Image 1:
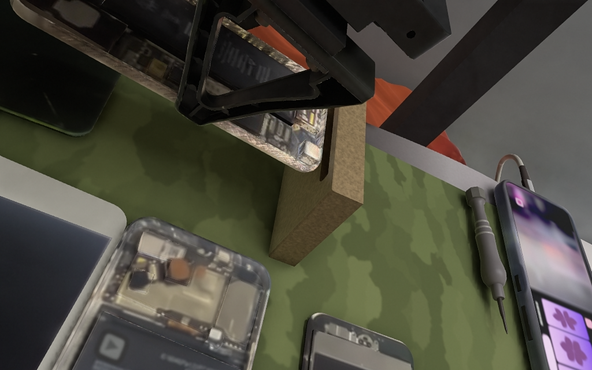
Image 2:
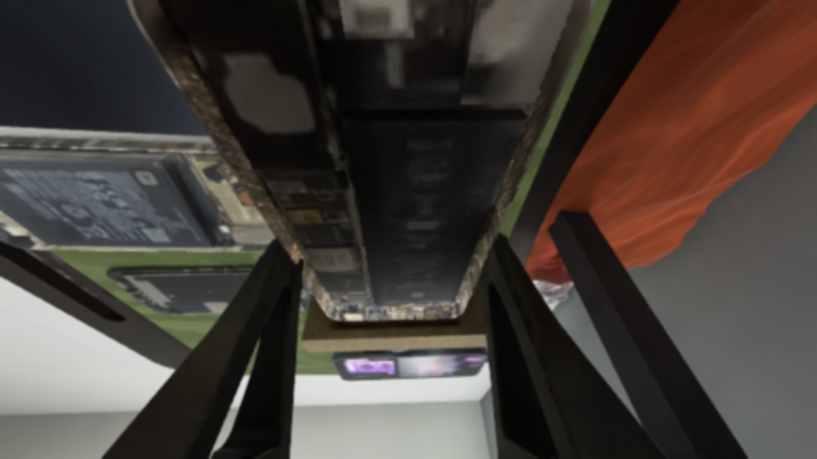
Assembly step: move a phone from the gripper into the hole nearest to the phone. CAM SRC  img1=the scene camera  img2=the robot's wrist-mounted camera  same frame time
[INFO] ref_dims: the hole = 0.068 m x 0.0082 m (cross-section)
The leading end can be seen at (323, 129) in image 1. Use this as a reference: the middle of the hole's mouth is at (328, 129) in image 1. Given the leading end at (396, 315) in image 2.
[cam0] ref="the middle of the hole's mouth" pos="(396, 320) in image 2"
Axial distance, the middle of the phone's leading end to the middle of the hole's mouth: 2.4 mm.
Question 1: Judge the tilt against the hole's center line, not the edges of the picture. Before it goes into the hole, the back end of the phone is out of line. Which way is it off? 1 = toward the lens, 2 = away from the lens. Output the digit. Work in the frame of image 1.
1
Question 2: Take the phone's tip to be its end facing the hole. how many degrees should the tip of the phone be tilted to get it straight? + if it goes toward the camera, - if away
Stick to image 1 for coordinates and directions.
+4°
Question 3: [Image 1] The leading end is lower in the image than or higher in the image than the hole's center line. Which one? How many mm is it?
1 mm lower
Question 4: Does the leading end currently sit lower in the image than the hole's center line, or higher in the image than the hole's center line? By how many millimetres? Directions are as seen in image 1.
1 mm lower
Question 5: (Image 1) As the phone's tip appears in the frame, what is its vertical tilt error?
Tip tilted down
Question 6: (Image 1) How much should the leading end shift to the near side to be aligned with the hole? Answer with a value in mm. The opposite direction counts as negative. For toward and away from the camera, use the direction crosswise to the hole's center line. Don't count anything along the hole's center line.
1
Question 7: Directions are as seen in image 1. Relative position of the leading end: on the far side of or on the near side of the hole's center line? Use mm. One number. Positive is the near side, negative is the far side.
-1
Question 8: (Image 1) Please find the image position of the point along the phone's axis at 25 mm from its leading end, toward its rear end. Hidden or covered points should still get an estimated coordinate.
(281, 104)
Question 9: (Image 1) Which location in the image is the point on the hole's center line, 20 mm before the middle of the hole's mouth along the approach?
(293, 112)
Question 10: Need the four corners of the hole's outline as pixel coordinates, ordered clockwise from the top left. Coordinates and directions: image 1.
(337, 82), (328, 174), (319, 184), (329, 92)
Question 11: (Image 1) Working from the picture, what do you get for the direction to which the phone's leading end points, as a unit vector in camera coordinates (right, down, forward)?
[0.82, 0.44, 0.36]
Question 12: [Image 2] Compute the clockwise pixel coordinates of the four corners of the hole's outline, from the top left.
(331, 314), (461, 310), (464, 325), (328, 329)
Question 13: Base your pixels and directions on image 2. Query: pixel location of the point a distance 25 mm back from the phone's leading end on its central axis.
(394, 295)
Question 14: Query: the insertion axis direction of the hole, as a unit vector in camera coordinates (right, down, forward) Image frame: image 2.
[0.00, 0.68, 0.73]
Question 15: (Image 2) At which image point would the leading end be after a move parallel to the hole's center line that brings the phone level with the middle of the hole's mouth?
(396, 317)
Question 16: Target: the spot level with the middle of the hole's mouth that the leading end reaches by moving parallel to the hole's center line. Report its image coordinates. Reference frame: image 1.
(327, 131)
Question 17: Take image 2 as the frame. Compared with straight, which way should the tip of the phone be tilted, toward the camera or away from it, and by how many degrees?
Toward the camera, 7°
